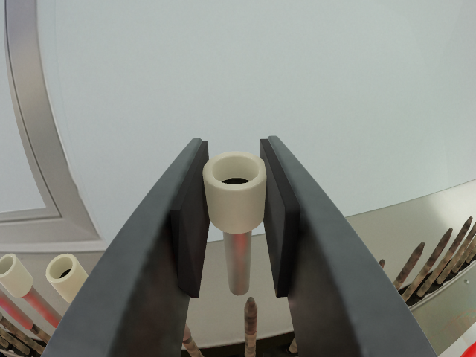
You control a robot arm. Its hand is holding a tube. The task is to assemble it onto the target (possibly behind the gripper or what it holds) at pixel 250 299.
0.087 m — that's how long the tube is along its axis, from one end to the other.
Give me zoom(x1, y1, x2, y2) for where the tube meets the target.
zoom(170, 240, 270, 340)
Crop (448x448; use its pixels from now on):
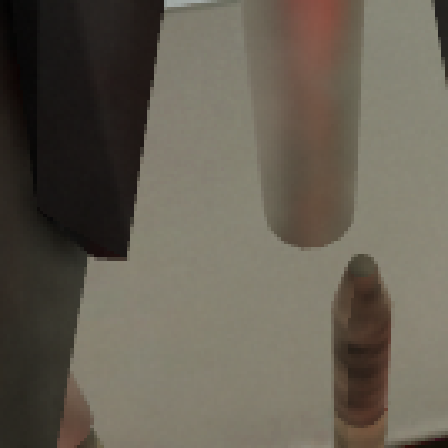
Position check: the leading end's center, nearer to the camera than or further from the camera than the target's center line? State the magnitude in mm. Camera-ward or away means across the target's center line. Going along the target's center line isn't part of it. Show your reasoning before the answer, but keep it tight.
Leading end at (309, 208), target at (361, 266)
Gap along the axis ≈ 9.7 mm
Pushed straight on, it lands at (311, 245)
Its miss has a component of 22.6 px further from the camera
Scale that way ≈ 6.01 px/mm
Offset = 22.6 / 6.01 = 3.8 mm
Answer: 3.8 mm further
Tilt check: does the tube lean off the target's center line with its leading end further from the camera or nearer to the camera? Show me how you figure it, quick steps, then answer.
If it were straight, the tube would be seen about 33° from end-on
It's seen about 25° from end-on
Its upper end leans 33 - 25 = 8° nearer to the camera, so its leading end points further from the camera
Answer: Further
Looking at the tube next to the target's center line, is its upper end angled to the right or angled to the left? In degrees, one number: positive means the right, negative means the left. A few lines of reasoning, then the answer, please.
Leading end at (309, 208)
30 mm back along its center line: (305, 94)
If it were straight, that would be at (300, 65)
The difference has a component of 4.6 px to the right
At about 9.02 px/mm, that's 4.6 / 9.02 = 0.5 mm
Its upper end leans asin(0.5 / 30) = 1° that way, so its leading end points to the left
Answer: 1
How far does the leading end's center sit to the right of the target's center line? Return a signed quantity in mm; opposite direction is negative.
-6.8
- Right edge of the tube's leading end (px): (355, 207)
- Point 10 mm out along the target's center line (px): (362, 229)
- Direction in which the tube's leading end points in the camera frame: [0.02, 0.78, 0.62]
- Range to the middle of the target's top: 15.1 cm
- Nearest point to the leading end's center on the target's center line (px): (362, 230)
